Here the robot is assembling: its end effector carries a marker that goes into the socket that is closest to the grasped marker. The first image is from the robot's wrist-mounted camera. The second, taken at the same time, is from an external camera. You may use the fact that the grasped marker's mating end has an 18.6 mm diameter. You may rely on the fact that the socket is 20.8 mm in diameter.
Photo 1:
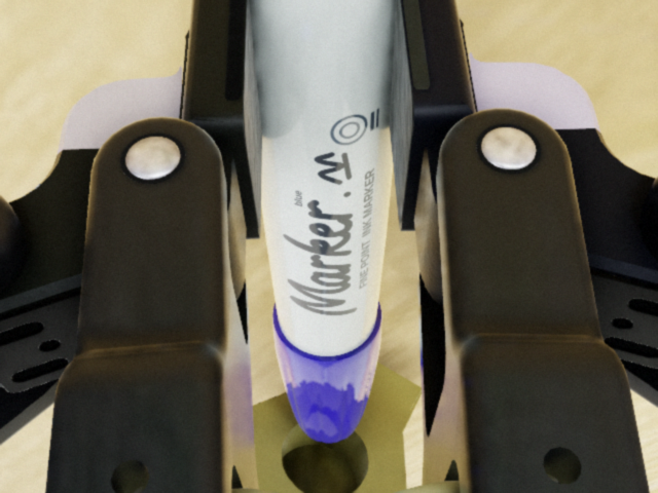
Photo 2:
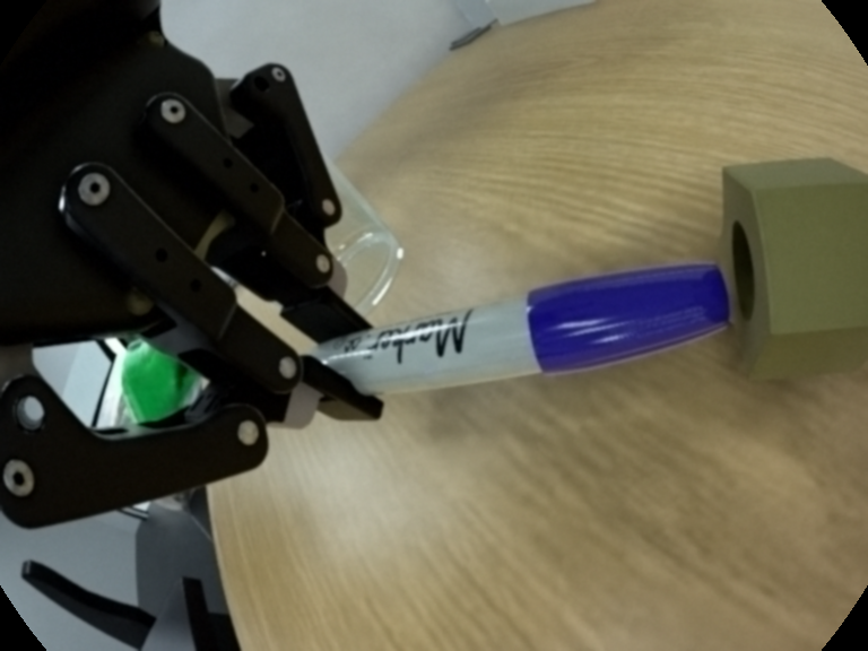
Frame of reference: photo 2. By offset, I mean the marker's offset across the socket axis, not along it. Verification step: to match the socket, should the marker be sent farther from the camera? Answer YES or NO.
NO
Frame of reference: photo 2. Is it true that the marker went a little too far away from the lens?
Yes
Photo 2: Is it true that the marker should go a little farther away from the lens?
No
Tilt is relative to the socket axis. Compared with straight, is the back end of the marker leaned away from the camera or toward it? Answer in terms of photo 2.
Toward the camera
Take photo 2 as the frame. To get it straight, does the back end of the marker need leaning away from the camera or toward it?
Away from the camera
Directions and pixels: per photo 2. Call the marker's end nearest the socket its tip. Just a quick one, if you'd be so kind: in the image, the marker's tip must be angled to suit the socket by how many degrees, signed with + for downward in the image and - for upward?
+6°
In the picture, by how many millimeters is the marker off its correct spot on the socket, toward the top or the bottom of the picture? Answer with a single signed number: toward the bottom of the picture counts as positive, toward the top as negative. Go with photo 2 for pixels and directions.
+4.6 mm
